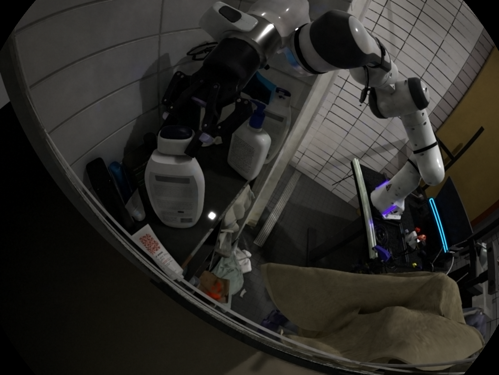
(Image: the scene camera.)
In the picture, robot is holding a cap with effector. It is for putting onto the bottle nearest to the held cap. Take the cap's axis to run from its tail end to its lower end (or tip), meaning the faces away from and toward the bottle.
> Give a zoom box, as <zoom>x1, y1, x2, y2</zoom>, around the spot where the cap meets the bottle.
<zoom>140, 100, 240, 200</zoom>
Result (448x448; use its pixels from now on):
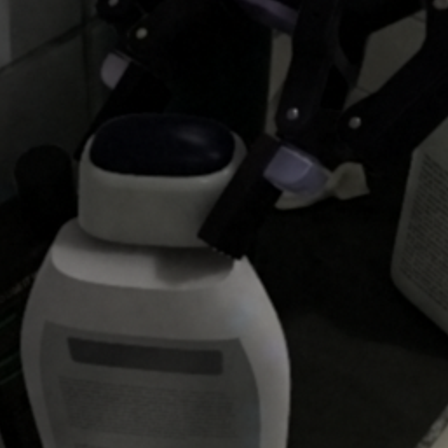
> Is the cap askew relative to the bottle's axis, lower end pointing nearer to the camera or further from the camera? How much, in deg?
3 degrees further
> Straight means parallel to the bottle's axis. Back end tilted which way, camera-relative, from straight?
Toward the camera.
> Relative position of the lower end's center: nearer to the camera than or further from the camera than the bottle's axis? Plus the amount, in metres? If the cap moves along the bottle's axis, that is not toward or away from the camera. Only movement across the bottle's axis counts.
0.012 m further
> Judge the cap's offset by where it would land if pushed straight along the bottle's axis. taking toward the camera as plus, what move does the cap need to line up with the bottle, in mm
+12 mm
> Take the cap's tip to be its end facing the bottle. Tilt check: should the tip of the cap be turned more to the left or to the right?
left
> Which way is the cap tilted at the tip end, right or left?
Right
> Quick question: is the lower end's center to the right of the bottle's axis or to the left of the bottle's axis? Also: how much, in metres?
0.009 m right
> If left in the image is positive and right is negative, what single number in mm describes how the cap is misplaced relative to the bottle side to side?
-9 mm
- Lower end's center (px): (168, 207)
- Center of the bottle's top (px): (143, 249)
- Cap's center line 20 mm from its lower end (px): (163, 162)
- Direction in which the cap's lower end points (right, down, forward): [-0.19, 0.52, 0.83]
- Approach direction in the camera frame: [-0.24, 0.57, 0.78]
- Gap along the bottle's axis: 0.006 m
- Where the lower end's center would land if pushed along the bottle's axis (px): (168, 220)
